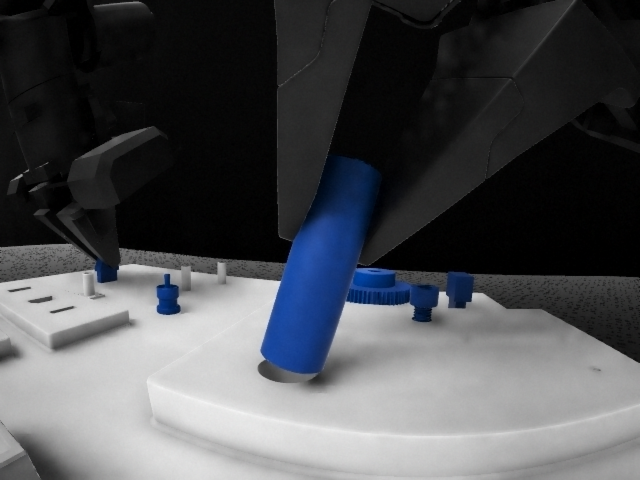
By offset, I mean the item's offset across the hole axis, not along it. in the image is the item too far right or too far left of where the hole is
too far right

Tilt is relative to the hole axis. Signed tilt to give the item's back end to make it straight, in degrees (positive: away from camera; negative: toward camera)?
-5°

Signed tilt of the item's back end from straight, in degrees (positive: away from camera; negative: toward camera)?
+5°

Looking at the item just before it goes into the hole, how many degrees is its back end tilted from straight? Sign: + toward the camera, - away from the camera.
-5°

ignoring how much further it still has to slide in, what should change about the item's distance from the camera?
make it farther

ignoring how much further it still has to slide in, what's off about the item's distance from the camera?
it's too close

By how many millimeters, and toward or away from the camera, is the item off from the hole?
8.4 mm toward the camera.

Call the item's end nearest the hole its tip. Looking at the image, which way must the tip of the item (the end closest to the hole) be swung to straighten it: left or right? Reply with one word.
right
